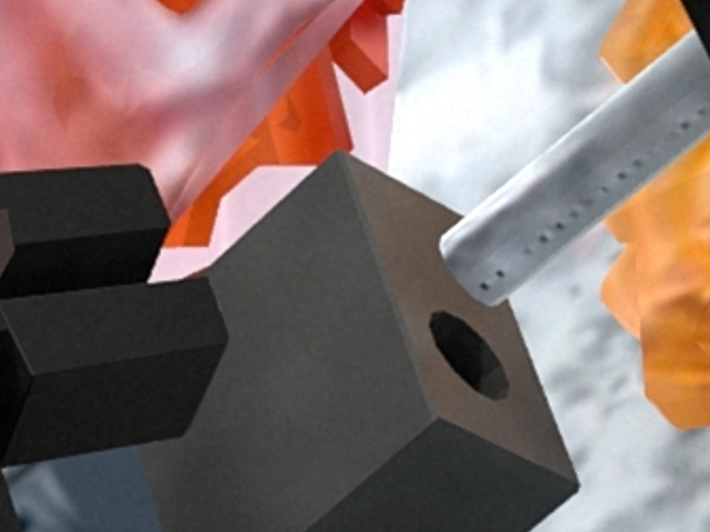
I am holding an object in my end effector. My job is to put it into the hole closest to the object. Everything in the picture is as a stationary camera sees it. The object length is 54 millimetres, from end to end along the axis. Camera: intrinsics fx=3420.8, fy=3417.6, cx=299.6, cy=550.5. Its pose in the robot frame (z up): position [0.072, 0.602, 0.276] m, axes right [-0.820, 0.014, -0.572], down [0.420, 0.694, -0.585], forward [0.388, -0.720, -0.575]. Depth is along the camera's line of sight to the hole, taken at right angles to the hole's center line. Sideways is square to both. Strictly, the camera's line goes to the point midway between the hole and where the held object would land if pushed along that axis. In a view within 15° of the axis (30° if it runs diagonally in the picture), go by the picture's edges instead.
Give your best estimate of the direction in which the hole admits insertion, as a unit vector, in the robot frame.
[0.98, 0.06, -0.21]
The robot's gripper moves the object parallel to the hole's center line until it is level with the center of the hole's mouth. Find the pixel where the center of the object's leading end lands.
[431, 304]
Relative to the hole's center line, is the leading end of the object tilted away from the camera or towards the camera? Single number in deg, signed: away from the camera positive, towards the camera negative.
0
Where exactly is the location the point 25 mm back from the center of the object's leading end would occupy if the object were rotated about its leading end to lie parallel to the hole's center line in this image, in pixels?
[670, 95]
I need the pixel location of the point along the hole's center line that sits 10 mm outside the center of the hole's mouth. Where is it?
[547, 288]
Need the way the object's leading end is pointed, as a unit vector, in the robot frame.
[0.98, 0.05, -0.18]
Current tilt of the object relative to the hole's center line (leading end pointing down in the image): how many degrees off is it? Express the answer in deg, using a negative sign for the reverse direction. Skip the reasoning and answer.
-2
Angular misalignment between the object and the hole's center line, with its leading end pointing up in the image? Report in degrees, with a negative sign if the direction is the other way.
2
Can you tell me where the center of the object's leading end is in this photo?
[470, 270]
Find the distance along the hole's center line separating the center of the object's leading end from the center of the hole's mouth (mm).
5 mm
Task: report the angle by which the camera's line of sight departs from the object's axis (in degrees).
68 degrees
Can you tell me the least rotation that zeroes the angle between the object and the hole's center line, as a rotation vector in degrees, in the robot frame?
[0, 2, 1]
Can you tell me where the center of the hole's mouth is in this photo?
[469, 355]
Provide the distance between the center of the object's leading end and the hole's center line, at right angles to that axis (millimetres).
6 mm
